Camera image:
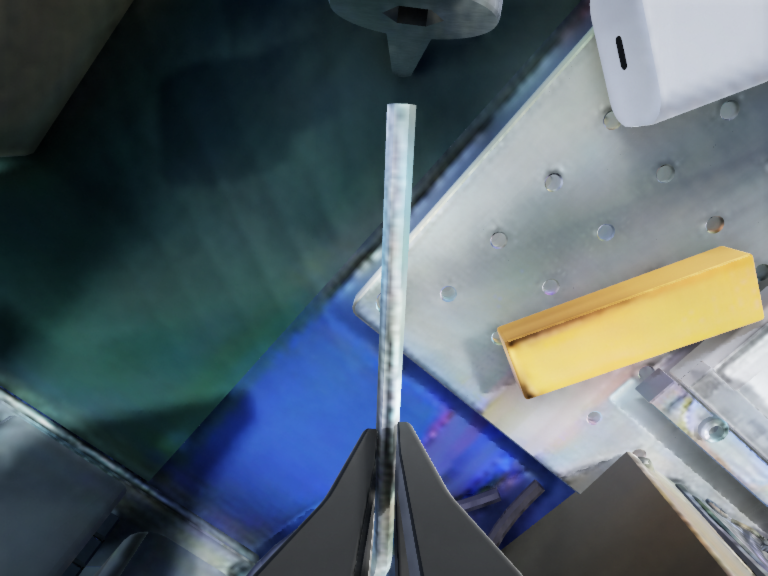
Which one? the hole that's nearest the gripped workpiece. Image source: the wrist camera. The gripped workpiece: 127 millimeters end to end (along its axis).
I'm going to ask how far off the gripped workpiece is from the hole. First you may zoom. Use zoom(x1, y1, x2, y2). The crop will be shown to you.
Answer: zoom(190, 0, 500, 310)
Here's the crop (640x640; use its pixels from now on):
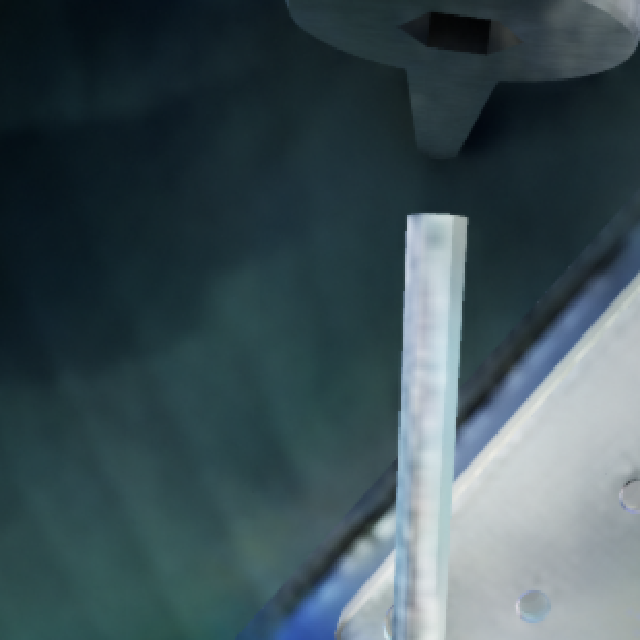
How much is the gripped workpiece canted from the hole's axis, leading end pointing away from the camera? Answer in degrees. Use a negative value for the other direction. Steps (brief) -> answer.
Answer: If it were straight, the gripped workpiece would be seen about 84° from end-on
It's seen about 86° from end-on
Its tail end leans 86 - 84 = 2° away from the camera, so its leading end points toward the camera
Answer: -2
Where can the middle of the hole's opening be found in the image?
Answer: [460, 34]
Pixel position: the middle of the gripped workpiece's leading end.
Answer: [437, 215]
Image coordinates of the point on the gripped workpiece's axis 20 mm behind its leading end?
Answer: [427, 431]
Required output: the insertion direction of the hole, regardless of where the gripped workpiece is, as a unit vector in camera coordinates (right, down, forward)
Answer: [0.11, -0.95, -0.28]
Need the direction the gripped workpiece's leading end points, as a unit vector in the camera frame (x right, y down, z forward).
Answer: [0.04, -0.95, -0.32]
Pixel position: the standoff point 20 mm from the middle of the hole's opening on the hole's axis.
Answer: [432, 273]
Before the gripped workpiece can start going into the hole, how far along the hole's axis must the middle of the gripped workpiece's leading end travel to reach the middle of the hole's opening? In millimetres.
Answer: 14.9 mm
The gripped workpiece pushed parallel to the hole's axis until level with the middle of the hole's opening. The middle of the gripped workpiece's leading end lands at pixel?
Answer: [458, 35]
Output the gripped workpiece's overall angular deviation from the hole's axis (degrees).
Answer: 5°
